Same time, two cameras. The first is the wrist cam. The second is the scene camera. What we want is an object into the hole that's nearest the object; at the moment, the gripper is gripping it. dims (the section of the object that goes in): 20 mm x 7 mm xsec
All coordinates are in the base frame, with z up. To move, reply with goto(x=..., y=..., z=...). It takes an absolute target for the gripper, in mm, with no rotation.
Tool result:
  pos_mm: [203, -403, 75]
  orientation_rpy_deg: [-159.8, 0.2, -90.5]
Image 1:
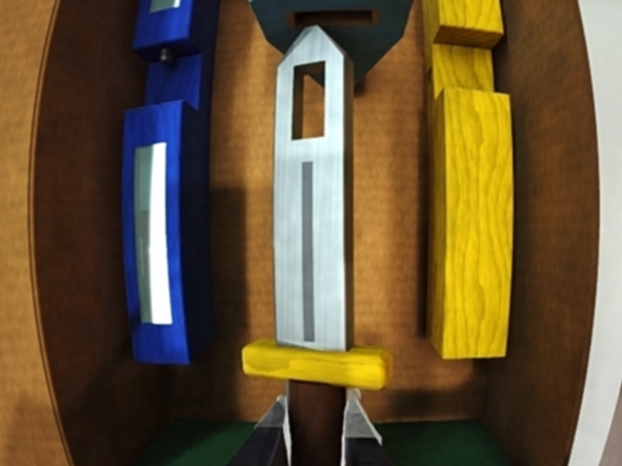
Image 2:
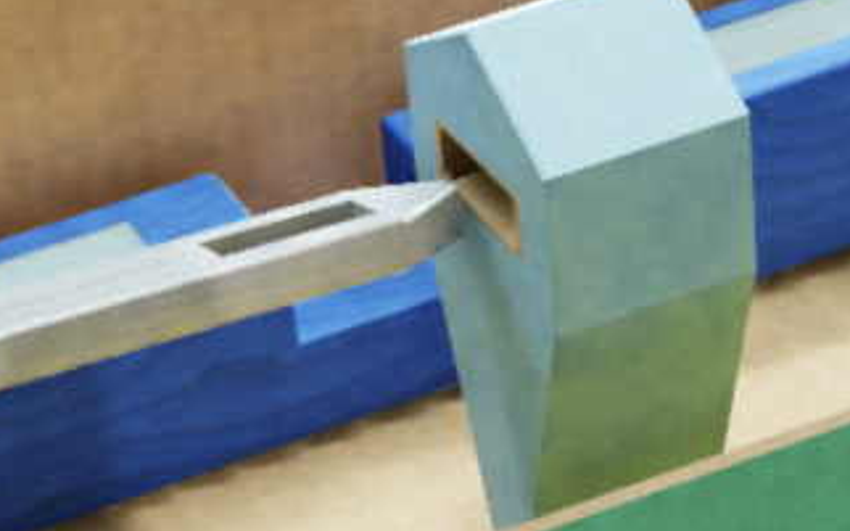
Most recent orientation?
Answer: [-159.8, 0.2, -90.5]
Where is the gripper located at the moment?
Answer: [203, -403, 75]
